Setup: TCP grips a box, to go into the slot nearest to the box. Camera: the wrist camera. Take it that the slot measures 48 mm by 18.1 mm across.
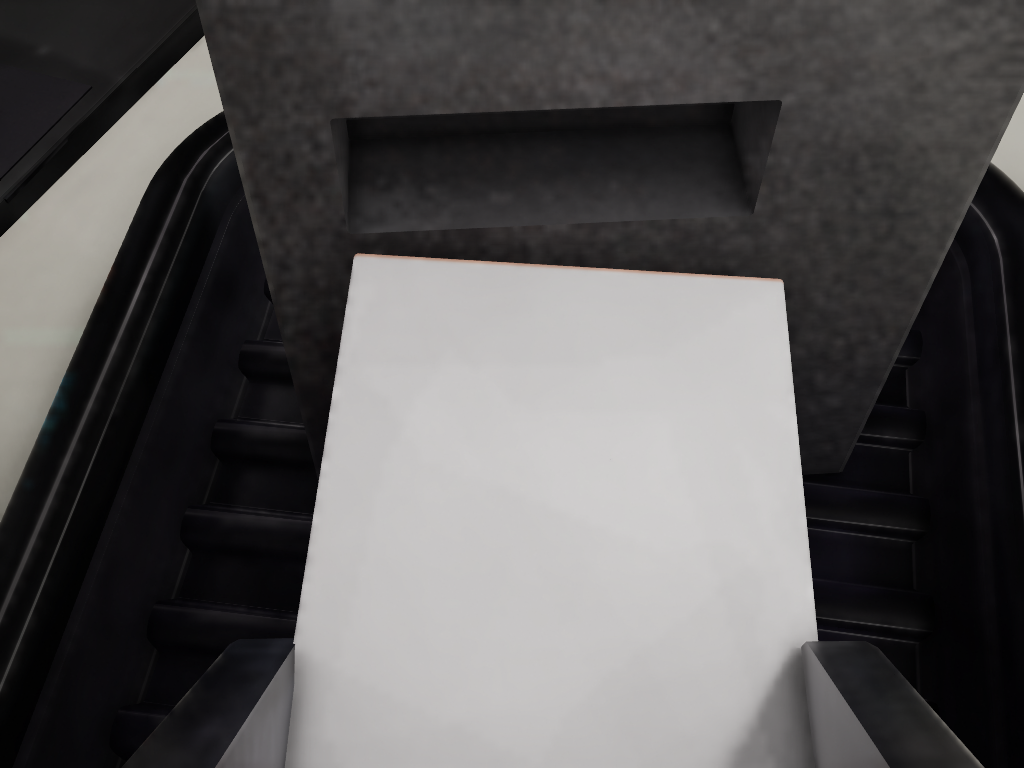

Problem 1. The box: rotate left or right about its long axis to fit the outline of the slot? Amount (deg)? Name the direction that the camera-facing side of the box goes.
left, 1 degree

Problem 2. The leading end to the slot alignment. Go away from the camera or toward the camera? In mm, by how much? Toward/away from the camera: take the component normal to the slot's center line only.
toward, 10.1 mm

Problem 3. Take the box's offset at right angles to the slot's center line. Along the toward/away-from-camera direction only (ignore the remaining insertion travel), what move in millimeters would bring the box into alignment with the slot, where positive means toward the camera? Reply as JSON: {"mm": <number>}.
{"mm": 10.1}

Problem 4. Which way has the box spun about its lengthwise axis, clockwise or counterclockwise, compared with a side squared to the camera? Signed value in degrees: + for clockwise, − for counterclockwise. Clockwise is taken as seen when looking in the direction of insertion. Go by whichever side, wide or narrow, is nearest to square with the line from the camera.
3

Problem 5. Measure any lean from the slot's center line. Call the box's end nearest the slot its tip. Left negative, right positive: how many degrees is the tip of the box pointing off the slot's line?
7°

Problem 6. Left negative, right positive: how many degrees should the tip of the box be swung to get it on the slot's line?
-7°

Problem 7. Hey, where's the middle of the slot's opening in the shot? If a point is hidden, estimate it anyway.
(554, 170)

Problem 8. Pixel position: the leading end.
(563, 309)

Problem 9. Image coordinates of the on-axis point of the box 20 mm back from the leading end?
(558, 463)

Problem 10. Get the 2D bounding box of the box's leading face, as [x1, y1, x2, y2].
[354, 251, 784, 362]

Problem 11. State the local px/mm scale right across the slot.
9.0

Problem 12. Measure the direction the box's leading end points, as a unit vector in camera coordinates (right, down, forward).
[0.05, -0.84, 0.55]

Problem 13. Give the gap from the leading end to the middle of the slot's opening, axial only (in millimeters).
11.9 mm

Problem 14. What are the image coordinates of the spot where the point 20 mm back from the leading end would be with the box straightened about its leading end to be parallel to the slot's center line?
(581, 462)

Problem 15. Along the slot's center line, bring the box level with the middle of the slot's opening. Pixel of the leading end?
(554, 230)
